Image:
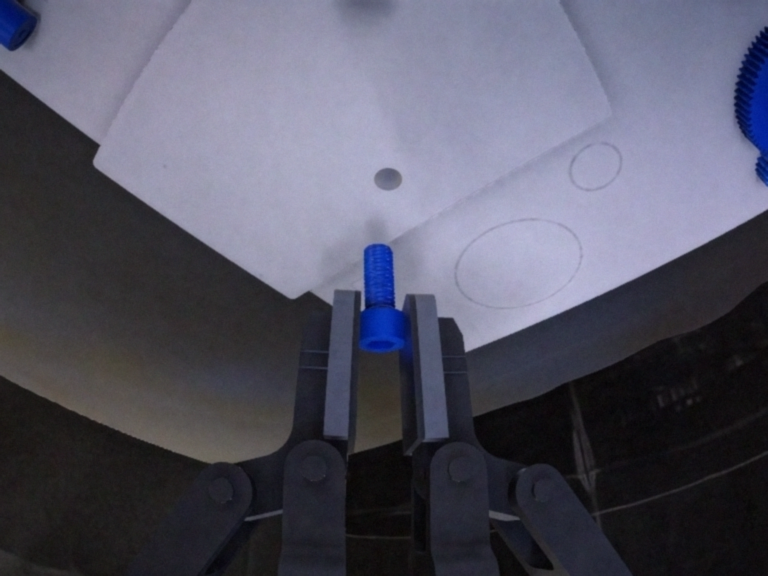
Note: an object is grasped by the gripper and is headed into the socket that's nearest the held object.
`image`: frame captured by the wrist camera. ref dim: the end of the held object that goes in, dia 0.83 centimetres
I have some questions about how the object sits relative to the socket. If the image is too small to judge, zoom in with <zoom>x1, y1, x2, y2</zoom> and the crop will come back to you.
<zoom>250, 110, 510, 370</zoom>
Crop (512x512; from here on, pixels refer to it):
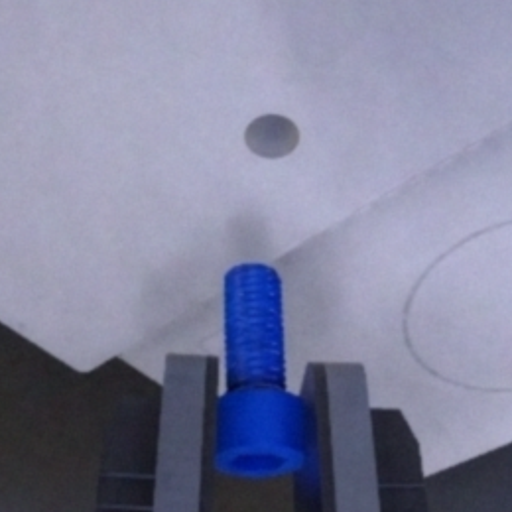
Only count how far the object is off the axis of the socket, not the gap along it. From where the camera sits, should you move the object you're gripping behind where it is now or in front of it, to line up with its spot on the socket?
In front
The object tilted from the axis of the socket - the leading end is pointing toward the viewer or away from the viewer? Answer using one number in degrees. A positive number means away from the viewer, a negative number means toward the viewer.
-13
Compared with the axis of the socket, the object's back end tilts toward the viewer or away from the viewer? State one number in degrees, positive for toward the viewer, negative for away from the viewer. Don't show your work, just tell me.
-13
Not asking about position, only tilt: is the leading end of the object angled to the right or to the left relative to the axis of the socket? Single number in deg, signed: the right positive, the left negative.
-3
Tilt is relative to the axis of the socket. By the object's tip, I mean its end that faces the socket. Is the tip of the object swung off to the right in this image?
No.
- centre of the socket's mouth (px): (272, 137)
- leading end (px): (252, 278)
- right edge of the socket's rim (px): (299, 137)
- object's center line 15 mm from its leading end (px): (256, 370)
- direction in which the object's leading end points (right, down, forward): [-0.04, -0.89, 0.45]
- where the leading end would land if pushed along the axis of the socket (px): (254, 164)
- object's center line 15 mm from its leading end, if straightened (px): (251, 357)
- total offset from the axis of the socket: 0.0065 m
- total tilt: 13 degrees
